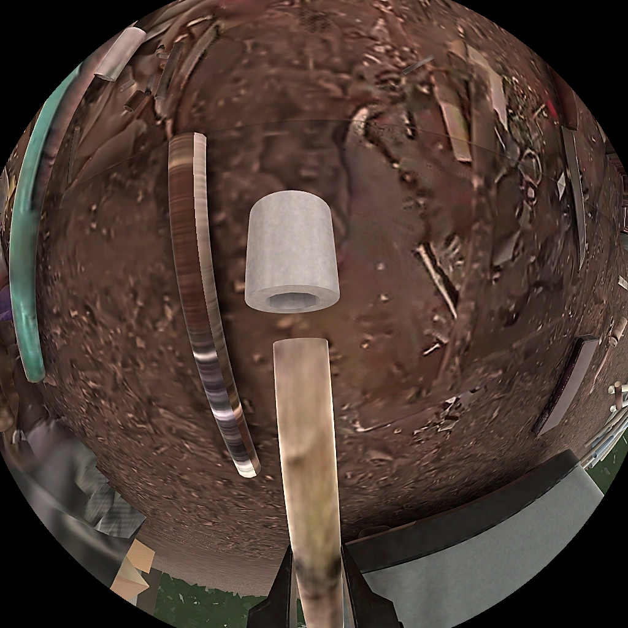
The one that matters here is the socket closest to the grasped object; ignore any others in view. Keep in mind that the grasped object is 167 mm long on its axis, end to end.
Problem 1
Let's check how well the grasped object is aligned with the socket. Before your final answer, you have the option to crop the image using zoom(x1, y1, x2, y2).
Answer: zoom(120, 240, 430, 550)
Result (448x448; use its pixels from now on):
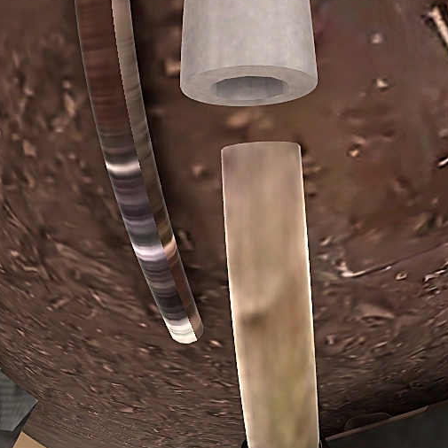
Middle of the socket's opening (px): (249, 89)
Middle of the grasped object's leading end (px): (260, 148)
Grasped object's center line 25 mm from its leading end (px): (267, 255)
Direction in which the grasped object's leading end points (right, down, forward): [-0.07, -0.96, 0.27]
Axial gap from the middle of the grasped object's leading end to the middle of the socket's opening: 14.3 mm
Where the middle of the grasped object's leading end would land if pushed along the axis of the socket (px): (258, 89)
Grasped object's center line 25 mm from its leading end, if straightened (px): (266, 255)
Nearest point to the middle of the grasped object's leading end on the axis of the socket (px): (251, 148)

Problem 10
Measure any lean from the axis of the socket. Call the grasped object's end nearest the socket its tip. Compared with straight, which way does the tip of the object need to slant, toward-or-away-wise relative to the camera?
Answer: Toward the camera

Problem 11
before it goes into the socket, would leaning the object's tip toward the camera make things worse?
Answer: no
